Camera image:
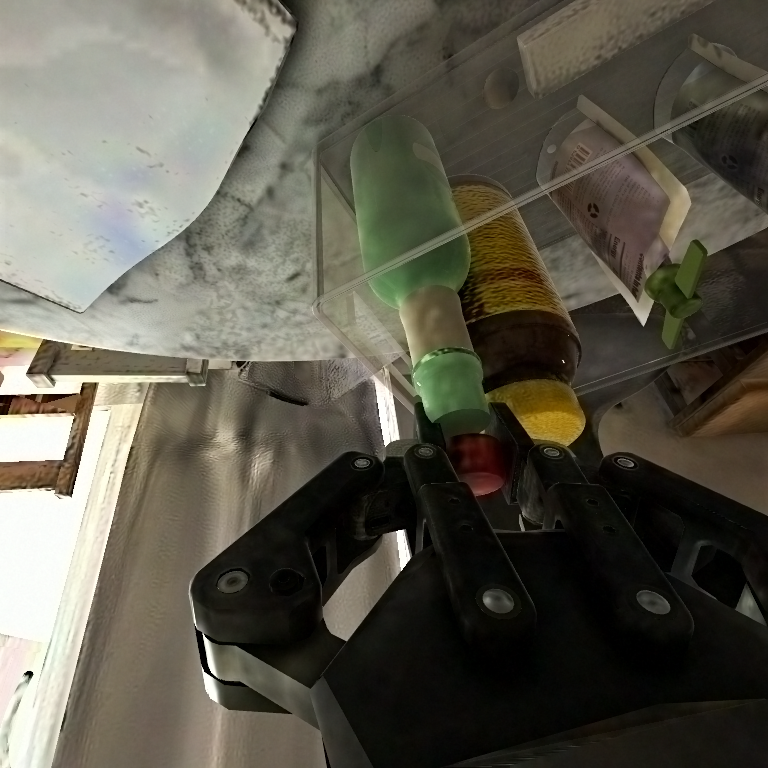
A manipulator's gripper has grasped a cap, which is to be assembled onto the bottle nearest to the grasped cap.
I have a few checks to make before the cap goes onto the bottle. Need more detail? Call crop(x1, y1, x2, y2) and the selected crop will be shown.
crop(410, 400, 540, 530)
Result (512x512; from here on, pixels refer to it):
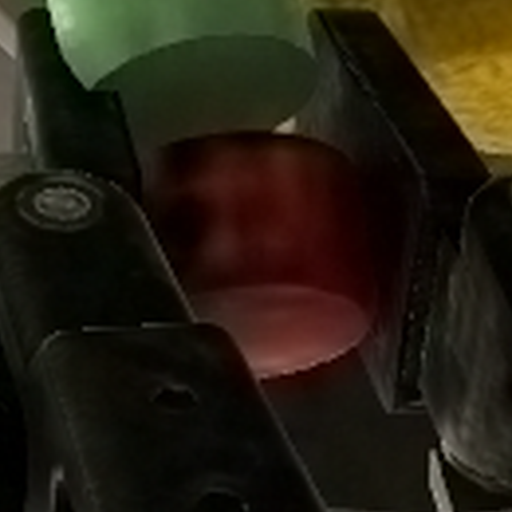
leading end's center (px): (221, 193)
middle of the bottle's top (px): (197, 101)
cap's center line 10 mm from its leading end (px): (236, 298)
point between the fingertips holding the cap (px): (185, 92)
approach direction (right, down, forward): [-0.12, -0.81, 0.58]
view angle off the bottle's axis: 62°
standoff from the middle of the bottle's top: 5.7 mm
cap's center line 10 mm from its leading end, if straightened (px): (247, 297)
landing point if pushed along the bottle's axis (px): (206, 137)
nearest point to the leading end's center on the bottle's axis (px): (212, 159)

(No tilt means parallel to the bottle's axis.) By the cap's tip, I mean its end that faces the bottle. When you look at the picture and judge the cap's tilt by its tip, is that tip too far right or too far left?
The tip is too far right.

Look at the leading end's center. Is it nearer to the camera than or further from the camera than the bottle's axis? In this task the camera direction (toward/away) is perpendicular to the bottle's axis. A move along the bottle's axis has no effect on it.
further
